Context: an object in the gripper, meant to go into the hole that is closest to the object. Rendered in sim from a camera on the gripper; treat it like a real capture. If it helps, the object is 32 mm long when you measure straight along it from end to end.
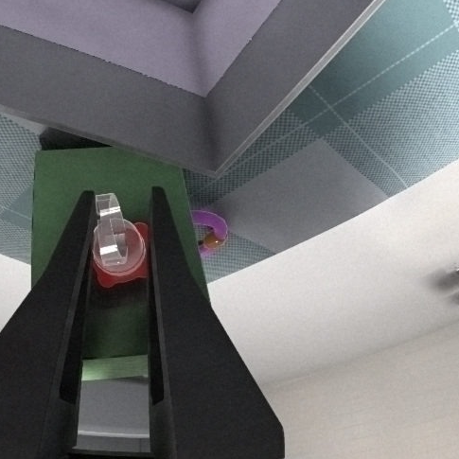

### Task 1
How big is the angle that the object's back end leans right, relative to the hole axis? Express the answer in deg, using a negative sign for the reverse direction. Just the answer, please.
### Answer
-9
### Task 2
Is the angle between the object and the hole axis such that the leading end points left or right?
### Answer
Right
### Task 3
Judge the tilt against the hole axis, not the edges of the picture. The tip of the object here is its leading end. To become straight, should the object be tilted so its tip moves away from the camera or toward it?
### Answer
It should be tilted so its tip moves toward the camera.
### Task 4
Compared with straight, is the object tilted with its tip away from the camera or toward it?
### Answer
It's tilted with its tip away from the camera.
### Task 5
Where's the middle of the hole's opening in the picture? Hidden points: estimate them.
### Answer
(122, 260)
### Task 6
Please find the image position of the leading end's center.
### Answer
(121, 254)
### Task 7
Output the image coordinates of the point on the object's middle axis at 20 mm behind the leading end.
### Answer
(111, 232)
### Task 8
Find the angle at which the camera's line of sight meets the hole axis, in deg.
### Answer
26
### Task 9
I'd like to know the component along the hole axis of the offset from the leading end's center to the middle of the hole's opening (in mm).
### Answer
4
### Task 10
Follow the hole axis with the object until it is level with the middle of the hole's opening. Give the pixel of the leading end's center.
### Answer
(121, 259)
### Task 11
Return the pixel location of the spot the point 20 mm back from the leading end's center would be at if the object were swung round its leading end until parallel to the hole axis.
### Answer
(122, 222)
